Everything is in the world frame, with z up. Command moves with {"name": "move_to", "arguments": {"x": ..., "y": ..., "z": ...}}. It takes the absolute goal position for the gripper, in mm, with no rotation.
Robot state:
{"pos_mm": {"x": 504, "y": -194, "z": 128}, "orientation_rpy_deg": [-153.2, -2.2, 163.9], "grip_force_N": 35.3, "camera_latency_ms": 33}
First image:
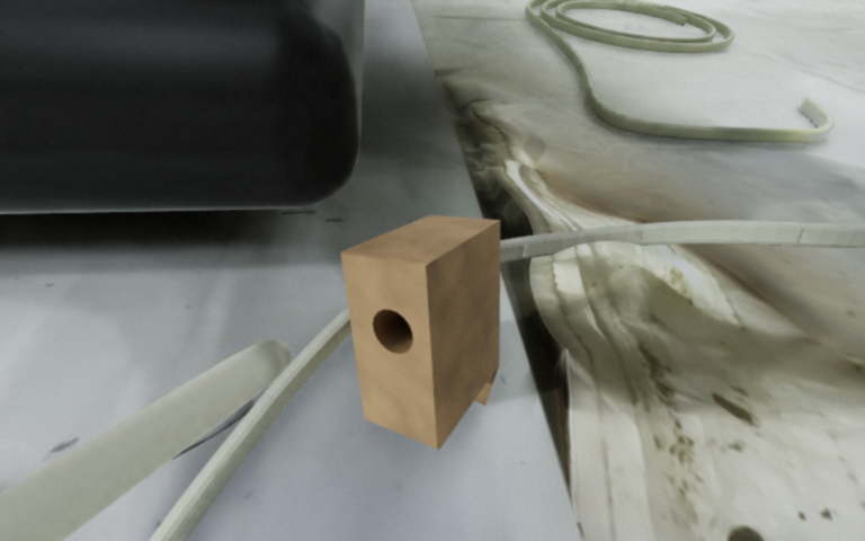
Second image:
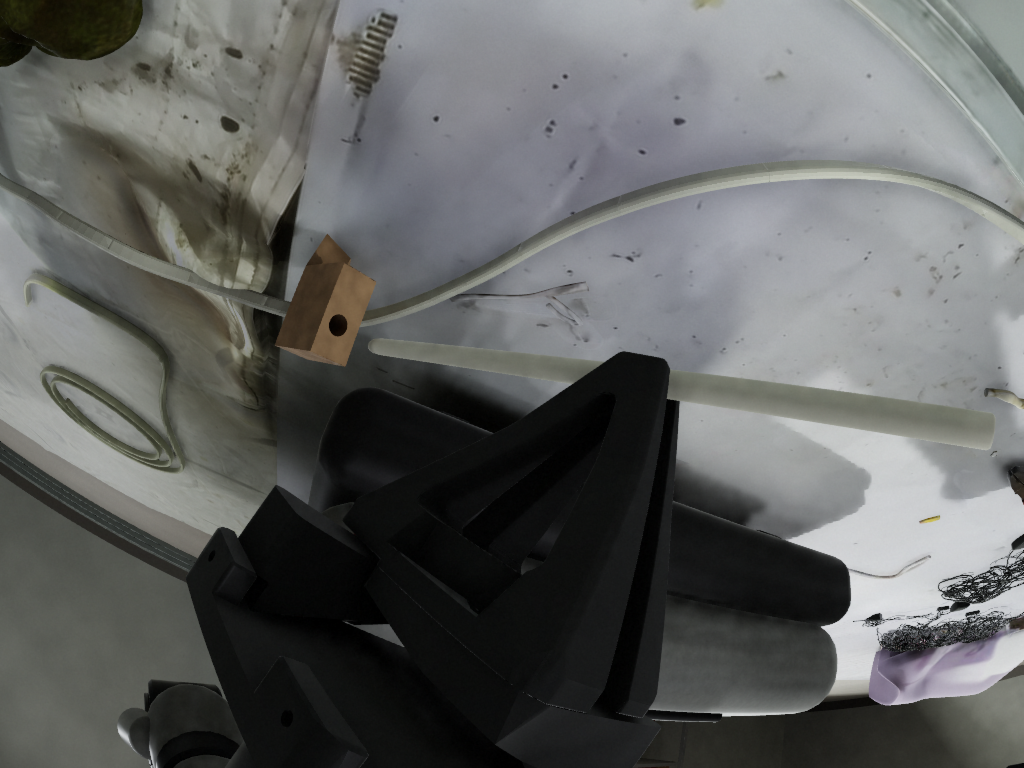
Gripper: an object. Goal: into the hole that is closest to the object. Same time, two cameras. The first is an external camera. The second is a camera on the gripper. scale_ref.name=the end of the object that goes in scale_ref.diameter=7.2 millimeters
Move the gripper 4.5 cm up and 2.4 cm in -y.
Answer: {"name": "move_to", "arguments": {"x": 504, "y": -218, "z": 173}}
